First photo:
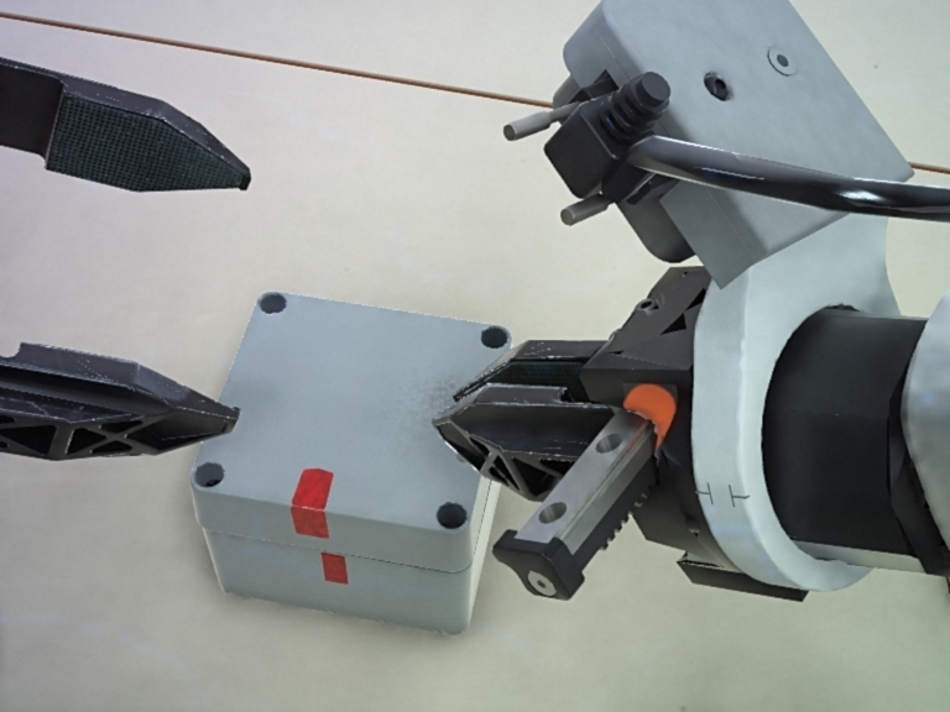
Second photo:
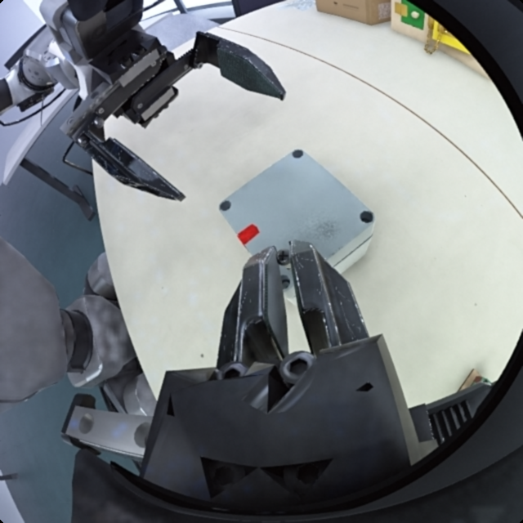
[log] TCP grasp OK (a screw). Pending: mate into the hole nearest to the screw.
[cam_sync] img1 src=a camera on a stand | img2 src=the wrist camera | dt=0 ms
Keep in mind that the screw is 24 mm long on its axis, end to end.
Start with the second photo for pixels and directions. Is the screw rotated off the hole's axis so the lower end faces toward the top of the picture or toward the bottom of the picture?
up
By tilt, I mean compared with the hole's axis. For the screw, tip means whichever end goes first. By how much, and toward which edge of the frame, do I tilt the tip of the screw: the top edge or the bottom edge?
5° toward the bottom edge
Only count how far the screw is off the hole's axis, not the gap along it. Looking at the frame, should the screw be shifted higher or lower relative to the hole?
Lower
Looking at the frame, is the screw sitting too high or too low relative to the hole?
Too high
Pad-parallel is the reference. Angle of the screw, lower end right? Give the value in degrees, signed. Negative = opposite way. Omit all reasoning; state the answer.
1
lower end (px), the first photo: (463, 457)
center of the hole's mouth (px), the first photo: (451, 515)
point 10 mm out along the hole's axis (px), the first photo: (451, 494)
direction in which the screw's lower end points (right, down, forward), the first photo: [-0.08, 0.58, 0.81]
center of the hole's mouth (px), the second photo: (282, 282)
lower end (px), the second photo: (291, 267)
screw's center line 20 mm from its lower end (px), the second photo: (284, 258)
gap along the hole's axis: 16 mm
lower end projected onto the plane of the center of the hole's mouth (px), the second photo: (295, 275)
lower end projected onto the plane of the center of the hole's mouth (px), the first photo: (463, 491)
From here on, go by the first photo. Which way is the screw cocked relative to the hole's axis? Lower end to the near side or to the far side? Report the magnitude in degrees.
Hard to tell from this view: somewhere between 17 degrees to the near side and 17 degrees to the far side. A closer look or another angle would help.
